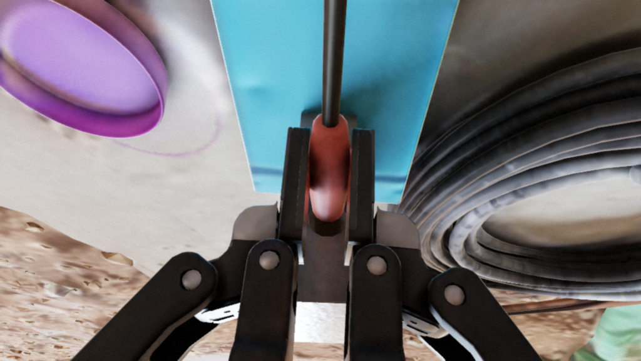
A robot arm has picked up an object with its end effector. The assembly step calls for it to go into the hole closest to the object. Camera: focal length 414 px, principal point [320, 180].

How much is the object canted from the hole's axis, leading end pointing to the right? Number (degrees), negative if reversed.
0
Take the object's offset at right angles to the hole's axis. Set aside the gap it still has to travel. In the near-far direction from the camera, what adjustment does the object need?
Move it nearer the camera.
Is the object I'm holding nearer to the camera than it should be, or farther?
It's farther than it should be.
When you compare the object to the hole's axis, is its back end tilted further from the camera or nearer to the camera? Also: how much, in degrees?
0°
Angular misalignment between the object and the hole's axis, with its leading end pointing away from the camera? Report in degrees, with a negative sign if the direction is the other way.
0
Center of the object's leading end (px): [327, 210]
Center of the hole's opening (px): [327, 218]
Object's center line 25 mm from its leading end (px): [329, 173]
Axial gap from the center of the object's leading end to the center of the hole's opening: 2.0 mm
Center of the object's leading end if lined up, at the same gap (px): [327, 216]
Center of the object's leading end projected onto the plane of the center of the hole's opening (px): [327, 213]
